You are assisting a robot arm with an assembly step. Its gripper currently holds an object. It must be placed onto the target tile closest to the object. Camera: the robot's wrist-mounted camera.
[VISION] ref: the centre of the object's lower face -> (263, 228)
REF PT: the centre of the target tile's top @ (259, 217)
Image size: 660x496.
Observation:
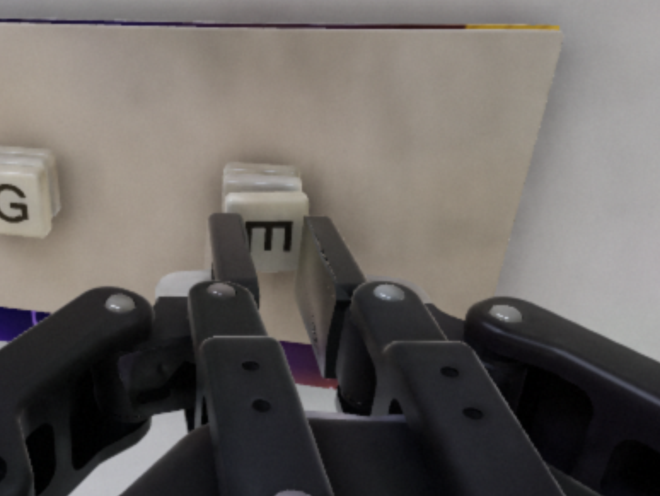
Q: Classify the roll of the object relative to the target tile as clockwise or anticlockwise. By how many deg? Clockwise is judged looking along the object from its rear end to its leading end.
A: 0°
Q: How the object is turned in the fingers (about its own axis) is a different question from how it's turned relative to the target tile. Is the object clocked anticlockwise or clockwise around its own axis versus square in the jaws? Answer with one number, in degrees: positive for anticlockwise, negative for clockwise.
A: 2
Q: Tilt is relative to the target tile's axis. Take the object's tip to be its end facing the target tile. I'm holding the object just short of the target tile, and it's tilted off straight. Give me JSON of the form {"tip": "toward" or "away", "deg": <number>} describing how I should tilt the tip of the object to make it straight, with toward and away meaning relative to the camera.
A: {"tip": "toward", "deg": 7}
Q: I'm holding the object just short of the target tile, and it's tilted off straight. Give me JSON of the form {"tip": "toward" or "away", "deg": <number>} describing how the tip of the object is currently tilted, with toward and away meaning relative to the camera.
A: {"tip": "away", "deg": 7}
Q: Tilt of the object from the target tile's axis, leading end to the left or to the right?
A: left
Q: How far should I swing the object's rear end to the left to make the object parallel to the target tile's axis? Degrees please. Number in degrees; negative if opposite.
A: 12
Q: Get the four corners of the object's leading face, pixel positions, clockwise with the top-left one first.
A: (225, 191), (306, 190), (300, 263), (222, 264)
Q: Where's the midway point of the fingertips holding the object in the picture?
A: (263, 253)
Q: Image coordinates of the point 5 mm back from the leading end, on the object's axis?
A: (266, 237)
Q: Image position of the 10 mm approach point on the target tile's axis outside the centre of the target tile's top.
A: (254, 235)
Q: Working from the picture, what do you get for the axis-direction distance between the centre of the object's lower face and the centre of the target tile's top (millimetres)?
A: 7.2 mm
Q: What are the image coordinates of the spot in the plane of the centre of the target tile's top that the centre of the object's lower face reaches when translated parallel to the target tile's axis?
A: (266, 215)
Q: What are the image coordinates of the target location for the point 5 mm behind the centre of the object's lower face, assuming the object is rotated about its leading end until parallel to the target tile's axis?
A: (261, 238)
